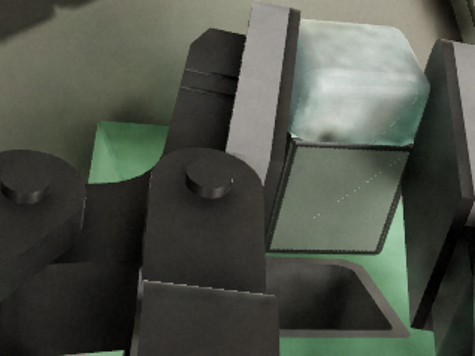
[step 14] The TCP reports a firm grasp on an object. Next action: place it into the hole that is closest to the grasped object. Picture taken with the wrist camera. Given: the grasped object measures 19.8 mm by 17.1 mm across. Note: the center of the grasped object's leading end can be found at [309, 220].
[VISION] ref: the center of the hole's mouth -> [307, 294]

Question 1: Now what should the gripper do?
Tilt the object's back end 13° away from the camera, pivoting on its leading end. Twist it 3° counterclockwise, as seen from its back end. Move the object 2.6 mm right and 6.1 mm toward the camera. Then push it straight in.

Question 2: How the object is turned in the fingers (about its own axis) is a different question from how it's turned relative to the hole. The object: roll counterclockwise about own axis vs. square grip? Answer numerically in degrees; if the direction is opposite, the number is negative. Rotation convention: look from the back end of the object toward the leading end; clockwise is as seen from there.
15

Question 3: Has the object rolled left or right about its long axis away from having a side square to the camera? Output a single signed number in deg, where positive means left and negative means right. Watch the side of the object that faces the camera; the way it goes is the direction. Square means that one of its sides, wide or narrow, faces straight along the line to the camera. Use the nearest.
-23
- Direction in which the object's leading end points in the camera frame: [-0.22, 0.78, 0.59]
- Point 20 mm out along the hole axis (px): [337, 179]
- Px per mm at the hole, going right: 6.5

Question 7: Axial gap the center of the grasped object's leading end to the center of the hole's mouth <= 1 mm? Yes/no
No
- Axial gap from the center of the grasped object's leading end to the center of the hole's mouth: 9.5 mm
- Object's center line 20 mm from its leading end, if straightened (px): [338, 103]
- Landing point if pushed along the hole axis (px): [295, 272]
